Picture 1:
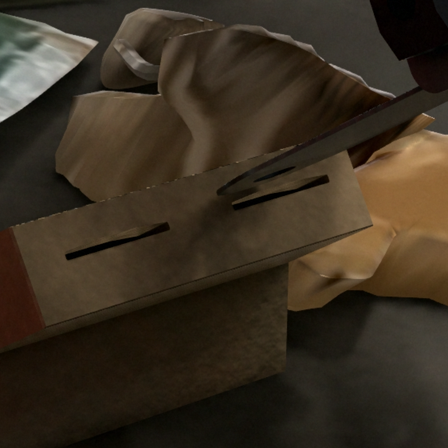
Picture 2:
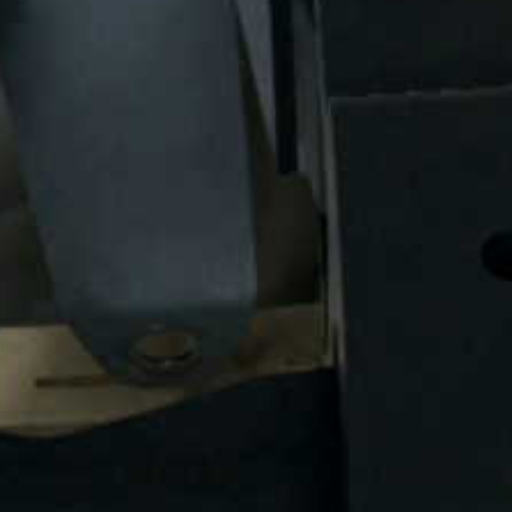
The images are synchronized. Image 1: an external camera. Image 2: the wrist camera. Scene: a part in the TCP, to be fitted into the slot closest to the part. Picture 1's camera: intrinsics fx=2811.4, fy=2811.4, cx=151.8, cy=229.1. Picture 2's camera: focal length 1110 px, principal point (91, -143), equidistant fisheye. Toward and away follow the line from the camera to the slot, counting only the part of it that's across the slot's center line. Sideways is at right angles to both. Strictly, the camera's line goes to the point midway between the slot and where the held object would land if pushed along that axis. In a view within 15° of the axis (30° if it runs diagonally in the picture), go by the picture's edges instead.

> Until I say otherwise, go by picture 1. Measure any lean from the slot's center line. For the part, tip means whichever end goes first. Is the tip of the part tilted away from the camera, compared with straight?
No
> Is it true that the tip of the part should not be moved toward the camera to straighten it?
Yes
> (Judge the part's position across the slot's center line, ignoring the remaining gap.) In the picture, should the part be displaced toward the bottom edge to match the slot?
Yes
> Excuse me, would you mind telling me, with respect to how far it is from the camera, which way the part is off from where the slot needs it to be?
Too near the camera
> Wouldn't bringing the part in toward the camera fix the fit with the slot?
No
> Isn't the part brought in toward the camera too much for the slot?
Yes
